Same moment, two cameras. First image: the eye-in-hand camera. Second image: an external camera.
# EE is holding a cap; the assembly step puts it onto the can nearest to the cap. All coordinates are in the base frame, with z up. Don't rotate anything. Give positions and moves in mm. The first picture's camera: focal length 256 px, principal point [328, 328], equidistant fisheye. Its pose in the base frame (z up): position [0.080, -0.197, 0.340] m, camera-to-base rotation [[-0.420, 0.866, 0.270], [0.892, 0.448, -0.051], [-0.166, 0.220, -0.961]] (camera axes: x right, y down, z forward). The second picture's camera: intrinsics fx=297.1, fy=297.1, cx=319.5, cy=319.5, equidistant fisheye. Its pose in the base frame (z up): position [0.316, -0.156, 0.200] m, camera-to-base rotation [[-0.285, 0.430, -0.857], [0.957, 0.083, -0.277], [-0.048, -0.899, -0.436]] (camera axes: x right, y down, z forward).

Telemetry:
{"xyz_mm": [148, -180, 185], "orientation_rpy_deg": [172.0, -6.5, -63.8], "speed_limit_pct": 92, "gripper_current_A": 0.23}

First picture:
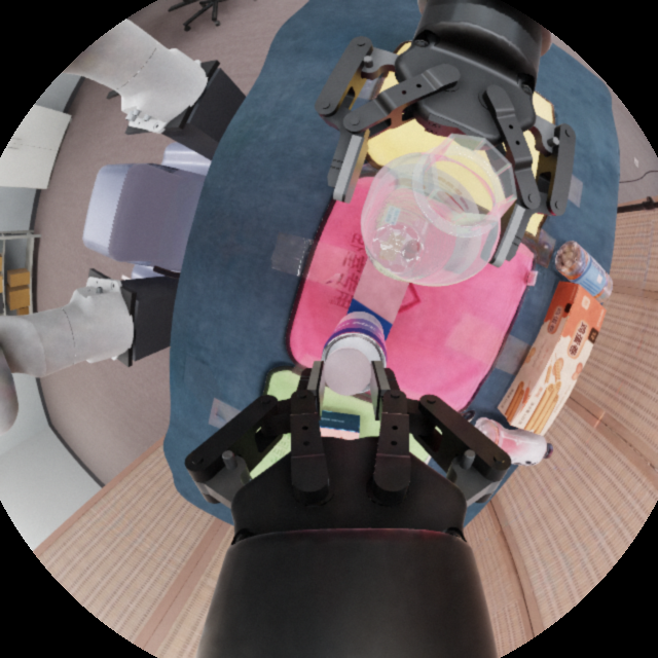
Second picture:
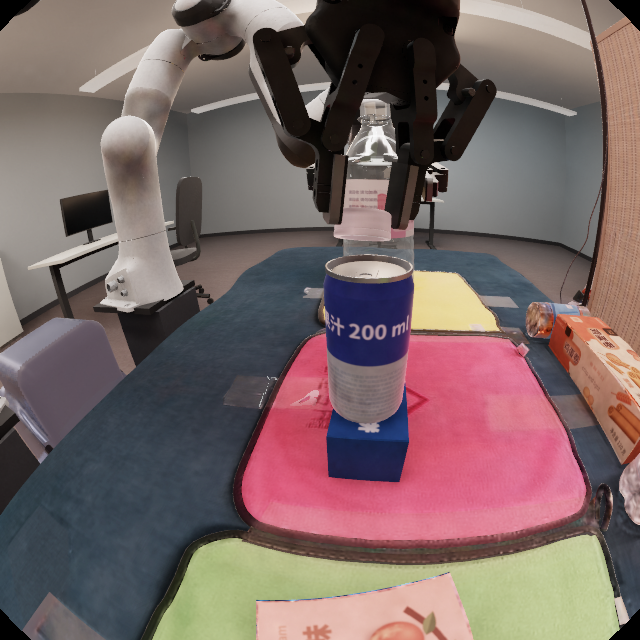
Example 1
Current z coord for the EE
185
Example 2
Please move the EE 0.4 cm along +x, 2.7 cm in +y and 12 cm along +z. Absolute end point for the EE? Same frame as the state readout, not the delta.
[152, -153, 305]
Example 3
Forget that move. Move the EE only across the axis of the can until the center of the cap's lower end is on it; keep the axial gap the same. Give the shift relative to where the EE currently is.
[0, 4, 0]
